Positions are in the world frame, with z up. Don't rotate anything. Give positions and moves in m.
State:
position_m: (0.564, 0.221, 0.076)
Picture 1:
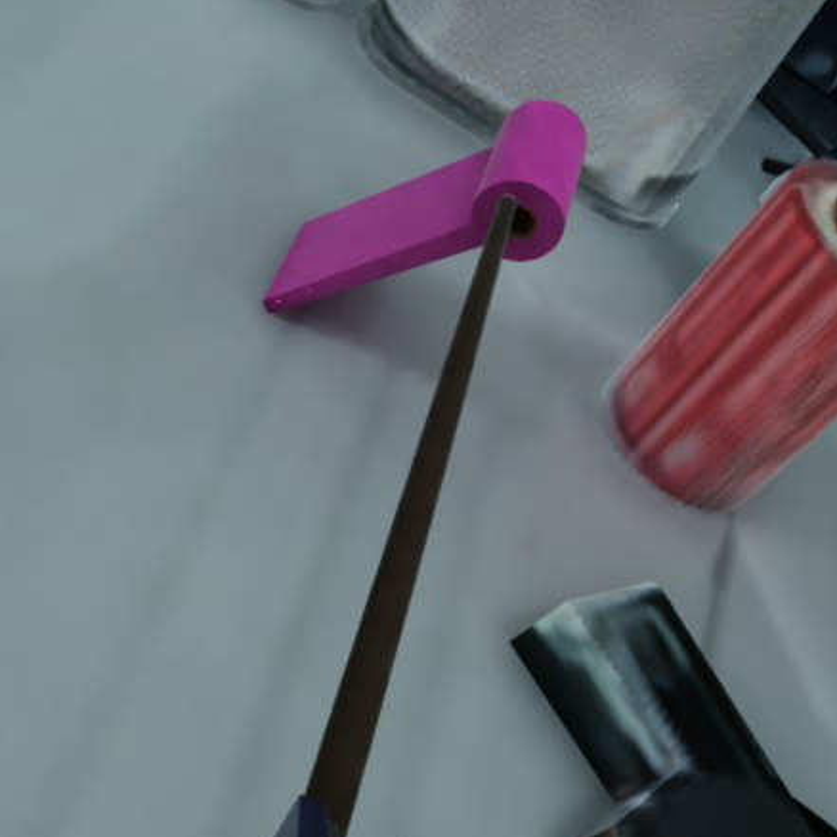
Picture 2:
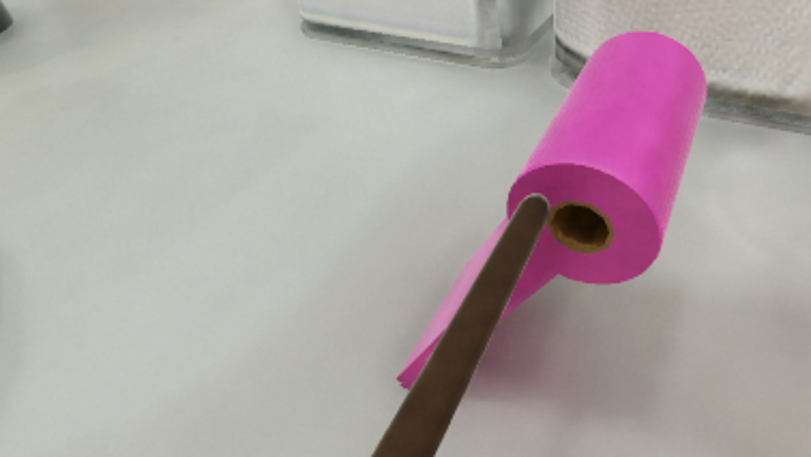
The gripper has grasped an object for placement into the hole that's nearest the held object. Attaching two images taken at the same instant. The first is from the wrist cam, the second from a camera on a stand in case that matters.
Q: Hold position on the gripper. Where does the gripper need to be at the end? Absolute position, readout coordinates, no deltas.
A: (0.564, 0.221, 0.076)
